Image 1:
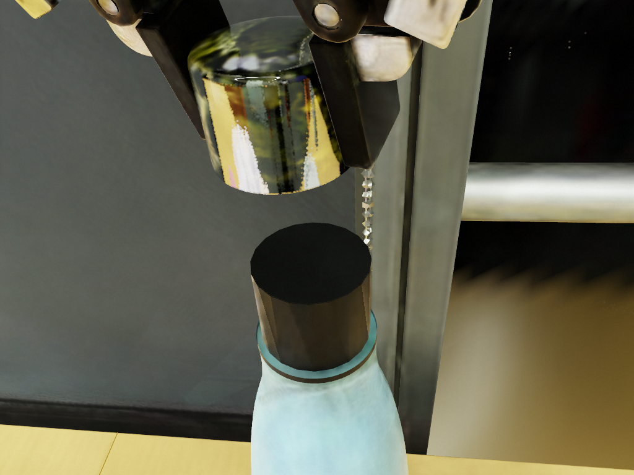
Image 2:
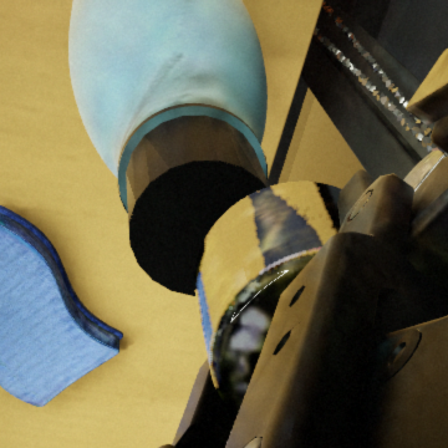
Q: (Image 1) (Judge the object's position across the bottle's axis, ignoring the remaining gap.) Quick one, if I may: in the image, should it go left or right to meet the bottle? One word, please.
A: right
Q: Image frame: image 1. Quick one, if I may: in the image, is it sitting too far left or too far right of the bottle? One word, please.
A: left
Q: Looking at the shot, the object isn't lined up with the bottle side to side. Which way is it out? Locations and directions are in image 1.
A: Left
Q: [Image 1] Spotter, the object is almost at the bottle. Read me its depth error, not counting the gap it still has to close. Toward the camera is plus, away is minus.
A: -14.3 mm
